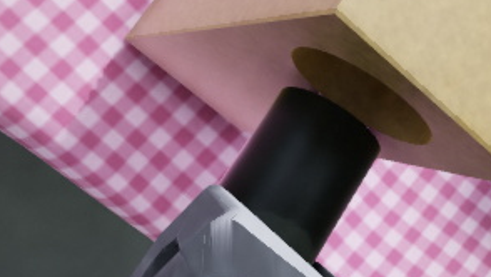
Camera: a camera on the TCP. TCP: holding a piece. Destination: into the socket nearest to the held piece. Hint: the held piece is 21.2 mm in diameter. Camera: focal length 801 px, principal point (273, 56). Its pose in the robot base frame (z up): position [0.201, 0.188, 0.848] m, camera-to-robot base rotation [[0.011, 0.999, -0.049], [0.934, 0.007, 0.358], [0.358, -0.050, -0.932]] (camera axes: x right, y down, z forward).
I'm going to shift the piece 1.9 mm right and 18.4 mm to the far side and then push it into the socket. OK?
No. That move goes the wrong way. Swing the piece's rear end 5 degrees to the far side, pivoting on its leading end. Shift the piece 1.9 mm right and 18.4 mm to the near side. Then push it straight in.
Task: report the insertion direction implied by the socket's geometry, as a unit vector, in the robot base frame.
[-0.80, 0.60, 0.00]
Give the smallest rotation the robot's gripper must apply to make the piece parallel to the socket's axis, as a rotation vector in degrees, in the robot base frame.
[3, 4, 1]
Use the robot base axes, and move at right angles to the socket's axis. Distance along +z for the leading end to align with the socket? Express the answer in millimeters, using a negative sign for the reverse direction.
17.8
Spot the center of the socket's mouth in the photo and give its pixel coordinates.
(359, 97)
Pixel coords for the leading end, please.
(329, 122)
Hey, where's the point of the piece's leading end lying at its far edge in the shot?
(320, 137)
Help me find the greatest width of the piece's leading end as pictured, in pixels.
116
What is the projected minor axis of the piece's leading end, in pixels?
37
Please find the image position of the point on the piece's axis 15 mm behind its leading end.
(286, 190)
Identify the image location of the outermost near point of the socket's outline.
(373, 76)
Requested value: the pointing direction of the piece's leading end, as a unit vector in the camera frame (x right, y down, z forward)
[0.53, -0.77, 0.35]
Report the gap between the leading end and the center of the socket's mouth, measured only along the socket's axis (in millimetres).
2.0
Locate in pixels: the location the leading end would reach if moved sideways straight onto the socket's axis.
(353, 107)
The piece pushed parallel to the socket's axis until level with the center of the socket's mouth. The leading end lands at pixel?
(335, 113)
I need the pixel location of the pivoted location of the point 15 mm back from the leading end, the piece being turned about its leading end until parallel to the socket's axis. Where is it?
(284, 191)
